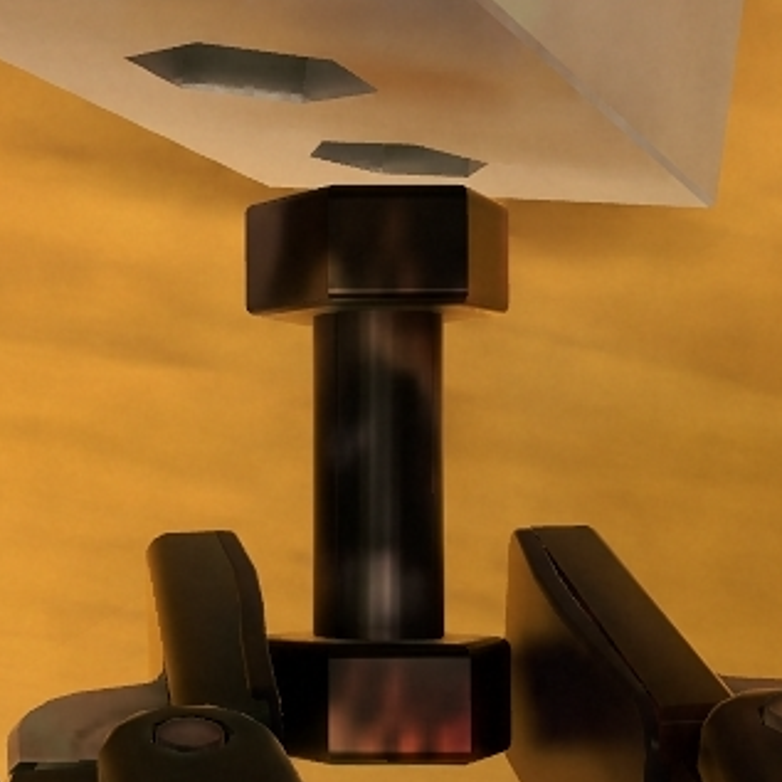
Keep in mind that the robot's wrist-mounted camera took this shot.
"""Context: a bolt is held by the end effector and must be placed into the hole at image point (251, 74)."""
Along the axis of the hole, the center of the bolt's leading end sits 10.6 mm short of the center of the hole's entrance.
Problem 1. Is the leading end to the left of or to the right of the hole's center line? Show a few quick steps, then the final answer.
Leading end at (376, 196), hole at (251, 74)
Gap along the axis ≈ 10.6 mm
Pushed straight in, it lands at (393, 75)
Its miss has a component of 140.1 px right
Scale that way ≈ 11.34 px/mm
Offset = 140.1 / 11.34 = 12.4 mm
So: Right

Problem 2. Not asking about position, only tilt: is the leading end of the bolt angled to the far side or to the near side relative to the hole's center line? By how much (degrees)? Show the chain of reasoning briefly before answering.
If it were straight, the bolt would be seen about 81° from end-on
It's seen about 81° from end-on
Its tail end leans 81 - 81 = 0°
So: 0 degrees

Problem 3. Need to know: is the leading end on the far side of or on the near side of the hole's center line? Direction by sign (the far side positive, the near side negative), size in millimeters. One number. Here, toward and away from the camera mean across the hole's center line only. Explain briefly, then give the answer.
Leading end at (376, 196), hole at (251, 74)
Gap along the axis ≈ 10.6 mm
Pushed straight in, it lands at (393, 75)
Its miss has a component of 14.2 px to the near side
Scale that way ≈ 2.41 px/mm
Offset = 14.2 / 2.41 = 5.9 mm
So: -5.9

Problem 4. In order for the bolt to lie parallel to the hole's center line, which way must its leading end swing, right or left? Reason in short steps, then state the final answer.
Leading end at (376, 196)
30 mm back along its center line: (378, 541)
If it were straight, that would be at (330, 537)
The difference has a component of 47.6 px right
At about 11.71 px/mm, that's 47.6 / 11.71 = 4.1 mm
Its tail end leans asin(4.1 / 30) = 8° that way, so its leading end points left
So: Right

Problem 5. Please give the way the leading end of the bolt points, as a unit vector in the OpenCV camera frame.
[0.00, -1.00, 0.03]
